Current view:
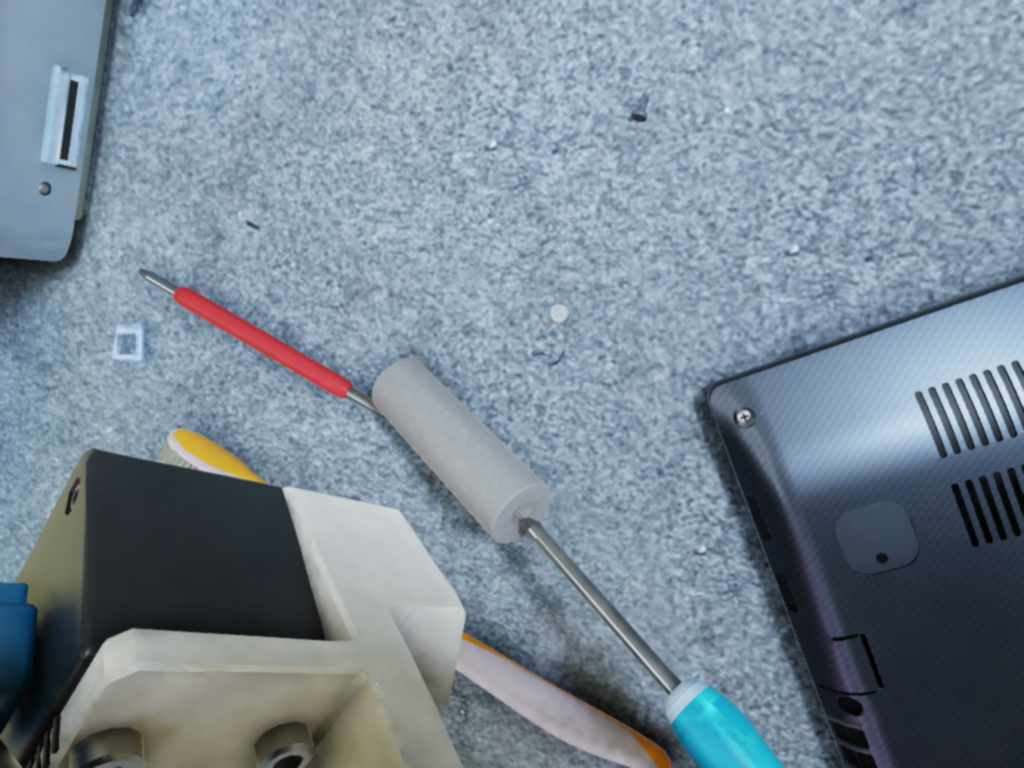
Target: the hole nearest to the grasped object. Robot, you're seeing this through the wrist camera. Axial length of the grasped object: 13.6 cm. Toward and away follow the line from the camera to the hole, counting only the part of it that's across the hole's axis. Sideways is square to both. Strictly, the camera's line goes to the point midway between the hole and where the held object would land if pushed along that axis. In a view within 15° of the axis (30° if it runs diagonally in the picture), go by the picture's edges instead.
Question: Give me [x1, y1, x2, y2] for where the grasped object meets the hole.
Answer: [490, 500, 610, 620]
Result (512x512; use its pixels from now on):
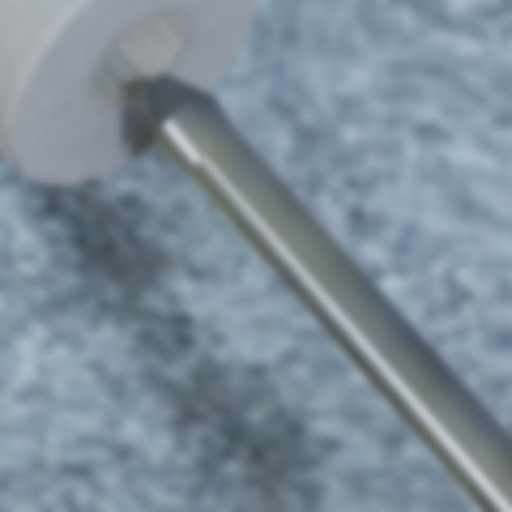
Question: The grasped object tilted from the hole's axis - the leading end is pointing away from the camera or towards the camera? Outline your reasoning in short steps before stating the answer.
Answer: Leading end at [154, 85]
20 mm back along its center line: [382, 336]
If it were straight, that would be at [382, 325]
The difference has a component of 7.9 px away from the camera
At about 6.99 px/mm, that's 7.9 / 6.99 = 1.1 mm
Its rear end leans asin(1.1 / 20) = 3° that way, so its leading end points towards the camera
So: towards
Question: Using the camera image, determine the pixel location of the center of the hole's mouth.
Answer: [139, 62]
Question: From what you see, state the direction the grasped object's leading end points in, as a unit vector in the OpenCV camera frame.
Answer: [-0.61, -0.57, 0.55]
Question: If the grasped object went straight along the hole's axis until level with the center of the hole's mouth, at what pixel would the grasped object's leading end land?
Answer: [132, 62]
